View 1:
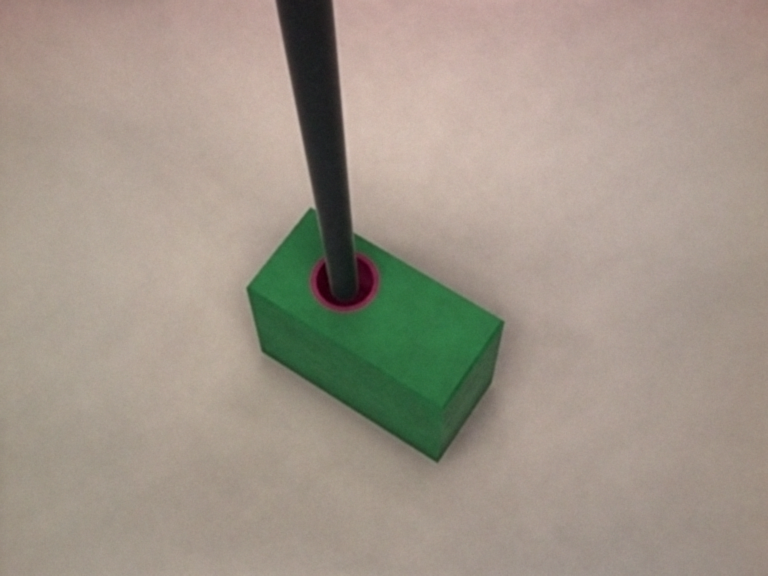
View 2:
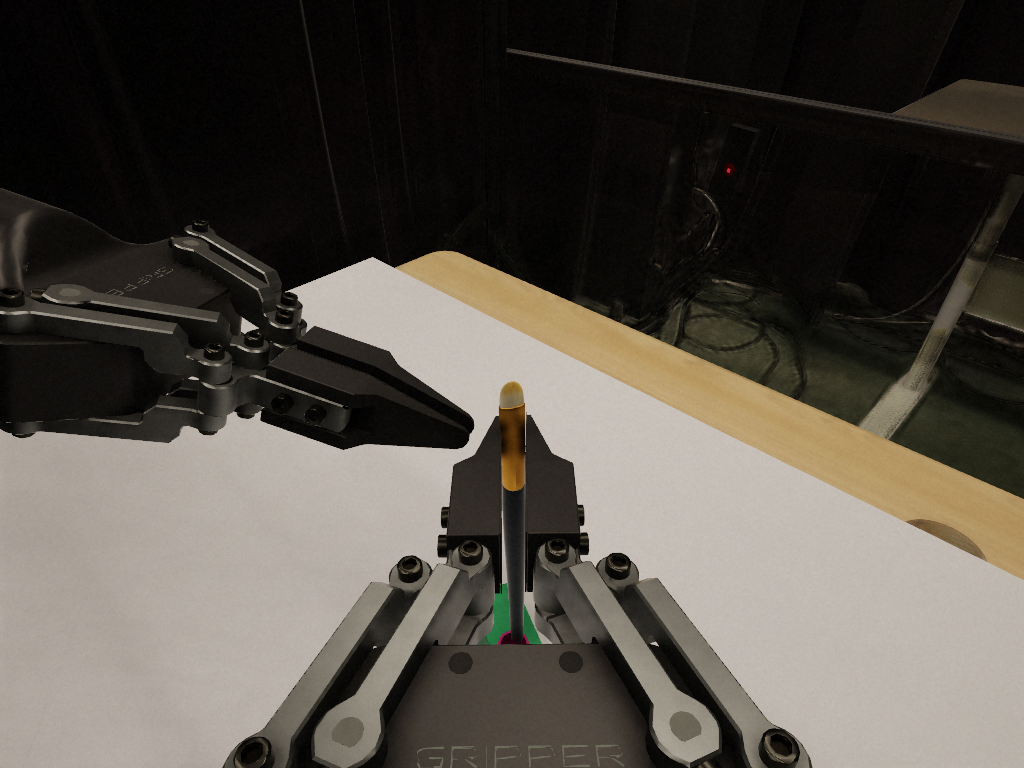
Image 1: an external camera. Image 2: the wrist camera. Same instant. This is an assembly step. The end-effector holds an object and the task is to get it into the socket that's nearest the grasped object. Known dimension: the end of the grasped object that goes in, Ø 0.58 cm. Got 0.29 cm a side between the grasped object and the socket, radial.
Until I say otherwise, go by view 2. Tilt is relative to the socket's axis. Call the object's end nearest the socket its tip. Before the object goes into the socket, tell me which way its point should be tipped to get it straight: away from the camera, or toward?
Toward
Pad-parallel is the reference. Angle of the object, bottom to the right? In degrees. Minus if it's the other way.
1
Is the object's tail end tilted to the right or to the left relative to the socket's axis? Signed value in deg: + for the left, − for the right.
1
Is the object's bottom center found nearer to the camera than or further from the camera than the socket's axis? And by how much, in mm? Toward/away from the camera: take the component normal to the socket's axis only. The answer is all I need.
Further, 2 mm
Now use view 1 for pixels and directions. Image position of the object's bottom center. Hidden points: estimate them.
(345,291)
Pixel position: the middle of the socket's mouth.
(344,280)
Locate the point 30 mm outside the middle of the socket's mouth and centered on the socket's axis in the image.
(339,205)
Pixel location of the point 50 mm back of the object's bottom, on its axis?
(322,134)
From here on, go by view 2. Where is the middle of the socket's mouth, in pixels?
(513,644)
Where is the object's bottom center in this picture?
(517,637)
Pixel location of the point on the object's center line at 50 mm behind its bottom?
(515,577)
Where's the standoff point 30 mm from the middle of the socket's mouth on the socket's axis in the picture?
(513,604)
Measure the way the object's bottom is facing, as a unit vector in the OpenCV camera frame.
[0.02, 0.74, 0.67]
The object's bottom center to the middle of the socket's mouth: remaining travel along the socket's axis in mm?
1 mm
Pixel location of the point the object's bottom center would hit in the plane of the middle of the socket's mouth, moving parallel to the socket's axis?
(517,639)
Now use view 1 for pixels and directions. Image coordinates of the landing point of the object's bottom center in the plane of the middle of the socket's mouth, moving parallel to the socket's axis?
(345,293)
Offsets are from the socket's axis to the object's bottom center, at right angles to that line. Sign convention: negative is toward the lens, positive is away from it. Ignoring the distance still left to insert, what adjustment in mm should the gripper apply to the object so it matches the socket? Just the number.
3
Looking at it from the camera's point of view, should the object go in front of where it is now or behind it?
behind
